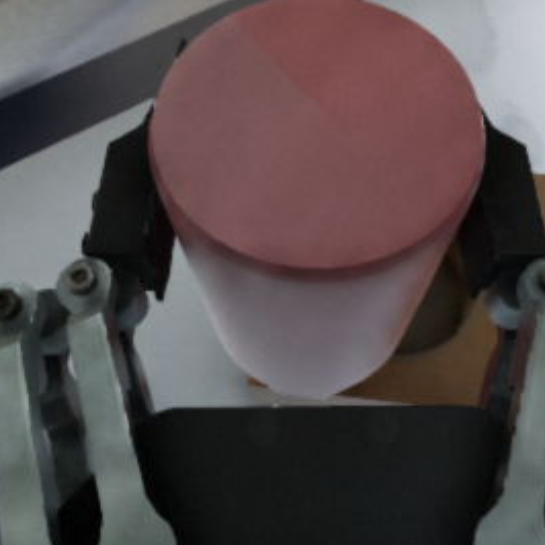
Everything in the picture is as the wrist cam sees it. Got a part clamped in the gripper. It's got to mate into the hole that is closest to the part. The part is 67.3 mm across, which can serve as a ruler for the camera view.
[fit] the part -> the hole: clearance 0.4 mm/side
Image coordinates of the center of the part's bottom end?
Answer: (310, 311)
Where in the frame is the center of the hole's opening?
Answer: (396, 268)
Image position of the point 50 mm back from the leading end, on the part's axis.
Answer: (311, 262)
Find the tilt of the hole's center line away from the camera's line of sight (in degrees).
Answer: 21.5°
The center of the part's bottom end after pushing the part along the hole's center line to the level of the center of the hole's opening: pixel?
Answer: (310, 322)
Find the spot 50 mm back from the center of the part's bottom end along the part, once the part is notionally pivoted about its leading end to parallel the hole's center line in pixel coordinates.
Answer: (309, 263)
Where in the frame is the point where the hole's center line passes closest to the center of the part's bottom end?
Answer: (400, 256)
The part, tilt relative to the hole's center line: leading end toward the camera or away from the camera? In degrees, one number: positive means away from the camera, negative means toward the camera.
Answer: -0.3
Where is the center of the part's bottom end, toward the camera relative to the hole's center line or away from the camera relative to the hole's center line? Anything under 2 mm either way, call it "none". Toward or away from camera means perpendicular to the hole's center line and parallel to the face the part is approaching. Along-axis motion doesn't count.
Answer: toward
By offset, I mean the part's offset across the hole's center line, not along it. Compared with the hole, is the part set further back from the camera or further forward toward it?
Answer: Further forward
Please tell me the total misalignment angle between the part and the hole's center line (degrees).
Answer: 0.8°
